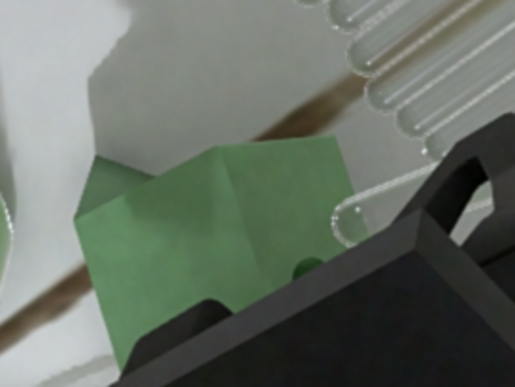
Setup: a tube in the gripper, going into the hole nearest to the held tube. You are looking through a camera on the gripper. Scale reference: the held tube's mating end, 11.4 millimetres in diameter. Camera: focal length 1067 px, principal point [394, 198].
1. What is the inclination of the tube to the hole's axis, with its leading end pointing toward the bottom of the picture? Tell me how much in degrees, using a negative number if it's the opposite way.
-2
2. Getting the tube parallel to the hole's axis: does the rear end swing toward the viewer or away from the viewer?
away
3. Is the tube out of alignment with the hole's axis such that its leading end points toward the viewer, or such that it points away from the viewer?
away
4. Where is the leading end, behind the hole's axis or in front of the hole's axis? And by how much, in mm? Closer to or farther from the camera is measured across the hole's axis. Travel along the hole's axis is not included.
2.8 mm behind
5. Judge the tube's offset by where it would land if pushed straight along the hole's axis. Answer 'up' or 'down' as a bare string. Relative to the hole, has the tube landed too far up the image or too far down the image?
up
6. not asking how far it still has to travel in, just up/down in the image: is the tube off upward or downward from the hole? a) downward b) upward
b
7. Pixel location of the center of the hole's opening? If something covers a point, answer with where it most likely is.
[319, 293]
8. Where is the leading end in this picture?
[340, 229]
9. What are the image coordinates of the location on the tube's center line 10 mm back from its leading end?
[371, 217]
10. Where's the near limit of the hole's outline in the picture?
[295, 304]
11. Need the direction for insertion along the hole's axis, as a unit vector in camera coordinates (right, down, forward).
[-0.76, 0.32, 0.56]
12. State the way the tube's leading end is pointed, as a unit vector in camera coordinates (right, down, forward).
[-0.69, 0.27, 0.67]
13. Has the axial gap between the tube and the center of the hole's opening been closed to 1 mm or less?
no
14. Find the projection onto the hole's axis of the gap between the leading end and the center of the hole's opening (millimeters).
10.5
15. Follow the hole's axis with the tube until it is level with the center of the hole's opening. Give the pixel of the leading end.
[307, 243]
